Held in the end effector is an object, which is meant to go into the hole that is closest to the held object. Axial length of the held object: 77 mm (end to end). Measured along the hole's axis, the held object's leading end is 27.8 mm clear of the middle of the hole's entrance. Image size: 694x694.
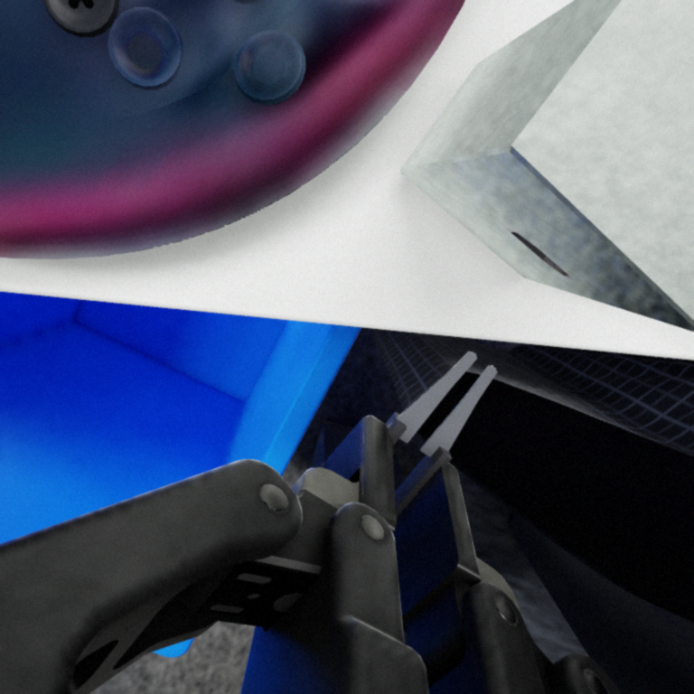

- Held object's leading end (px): (484, 360)
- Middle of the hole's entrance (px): (540, 254)
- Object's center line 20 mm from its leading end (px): (432, 422)
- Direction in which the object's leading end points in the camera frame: [0.58, -0.79, -0.21]
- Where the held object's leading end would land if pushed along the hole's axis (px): (561, 265)

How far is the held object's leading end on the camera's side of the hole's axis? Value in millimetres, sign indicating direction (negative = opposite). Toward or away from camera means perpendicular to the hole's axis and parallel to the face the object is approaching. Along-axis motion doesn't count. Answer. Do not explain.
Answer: 3

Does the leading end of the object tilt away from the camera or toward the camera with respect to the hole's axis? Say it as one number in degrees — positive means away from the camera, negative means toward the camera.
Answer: -4

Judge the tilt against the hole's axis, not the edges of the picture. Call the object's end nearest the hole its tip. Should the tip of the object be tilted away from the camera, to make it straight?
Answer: Yes

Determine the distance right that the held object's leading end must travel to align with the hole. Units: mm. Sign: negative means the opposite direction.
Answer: -5

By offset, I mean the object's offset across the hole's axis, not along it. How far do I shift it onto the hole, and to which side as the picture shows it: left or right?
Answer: 5 mm to the left
